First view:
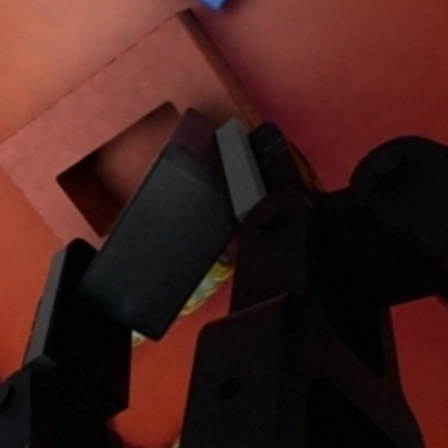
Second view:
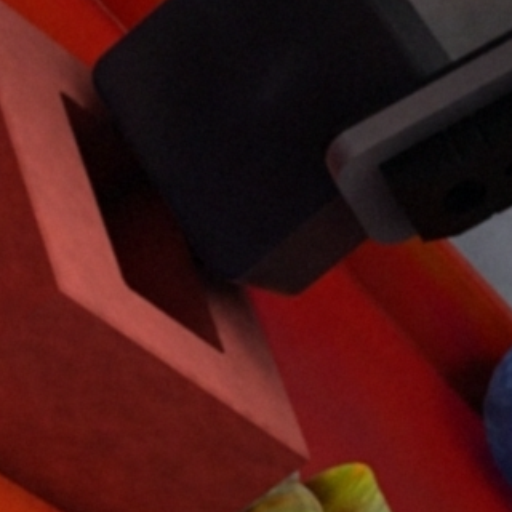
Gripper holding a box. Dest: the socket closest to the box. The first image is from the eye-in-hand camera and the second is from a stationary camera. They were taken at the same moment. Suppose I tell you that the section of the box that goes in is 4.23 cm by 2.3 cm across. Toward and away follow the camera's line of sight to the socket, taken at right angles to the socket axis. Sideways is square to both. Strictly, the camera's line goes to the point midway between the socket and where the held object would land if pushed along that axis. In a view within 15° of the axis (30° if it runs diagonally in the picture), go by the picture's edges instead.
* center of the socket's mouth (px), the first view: (133, 172)
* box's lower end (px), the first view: (185, 186)
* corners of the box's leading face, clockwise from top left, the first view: (188, 105), (258, 149), (182, 260), (117, 220)
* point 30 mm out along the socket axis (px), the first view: (105, 213)
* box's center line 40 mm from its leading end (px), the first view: (161, 245)
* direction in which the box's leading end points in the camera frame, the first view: [0.13, -0.27, 0.95]
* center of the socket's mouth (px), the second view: (141, 220)
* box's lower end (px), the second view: (183, 190)
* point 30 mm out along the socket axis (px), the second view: (296, 97)
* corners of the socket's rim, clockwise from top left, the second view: (57, 88), (156, 161), (228, 357), (124, 285)
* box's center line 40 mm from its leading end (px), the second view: (382, 22)
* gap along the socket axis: 3.1 mm
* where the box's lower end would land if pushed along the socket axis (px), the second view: (168, 202)
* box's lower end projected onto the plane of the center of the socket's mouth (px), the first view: (186, 182)

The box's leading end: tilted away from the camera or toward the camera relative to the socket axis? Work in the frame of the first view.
away

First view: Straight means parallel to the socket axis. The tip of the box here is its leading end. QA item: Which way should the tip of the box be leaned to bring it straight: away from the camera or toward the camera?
The tip should be leaned 2° toward the camera.

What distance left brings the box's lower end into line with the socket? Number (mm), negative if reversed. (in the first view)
14.9

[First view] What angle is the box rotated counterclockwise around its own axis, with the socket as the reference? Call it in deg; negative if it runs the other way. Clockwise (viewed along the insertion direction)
24

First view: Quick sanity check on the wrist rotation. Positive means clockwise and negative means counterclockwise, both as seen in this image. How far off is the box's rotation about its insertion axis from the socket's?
-24°

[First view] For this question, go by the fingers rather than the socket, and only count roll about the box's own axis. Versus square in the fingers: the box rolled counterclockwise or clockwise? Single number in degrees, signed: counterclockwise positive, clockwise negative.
20
